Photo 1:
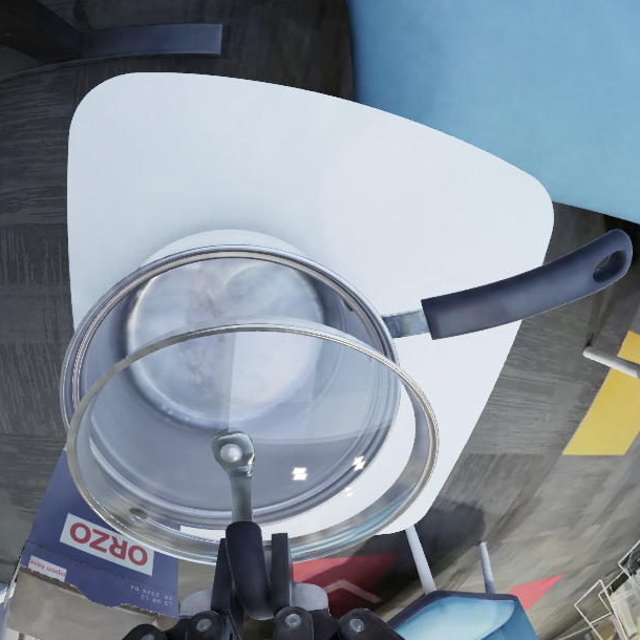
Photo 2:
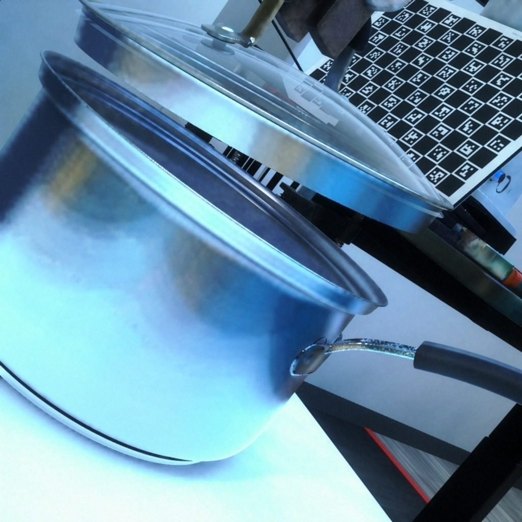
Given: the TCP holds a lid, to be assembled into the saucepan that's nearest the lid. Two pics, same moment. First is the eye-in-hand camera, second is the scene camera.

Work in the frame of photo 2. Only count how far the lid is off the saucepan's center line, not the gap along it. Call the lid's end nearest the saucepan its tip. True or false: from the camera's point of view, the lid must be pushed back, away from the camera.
True
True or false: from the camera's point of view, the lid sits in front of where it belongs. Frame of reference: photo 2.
True
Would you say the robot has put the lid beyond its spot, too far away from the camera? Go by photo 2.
No
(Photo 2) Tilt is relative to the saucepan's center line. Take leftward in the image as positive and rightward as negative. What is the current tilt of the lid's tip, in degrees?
-7°
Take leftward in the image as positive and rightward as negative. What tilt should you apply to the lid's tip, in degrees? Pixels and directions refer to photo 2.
7°
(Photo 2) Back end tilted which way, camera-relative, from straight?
Toward the camera.
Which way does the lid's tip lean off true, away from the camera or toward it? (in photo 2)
Away
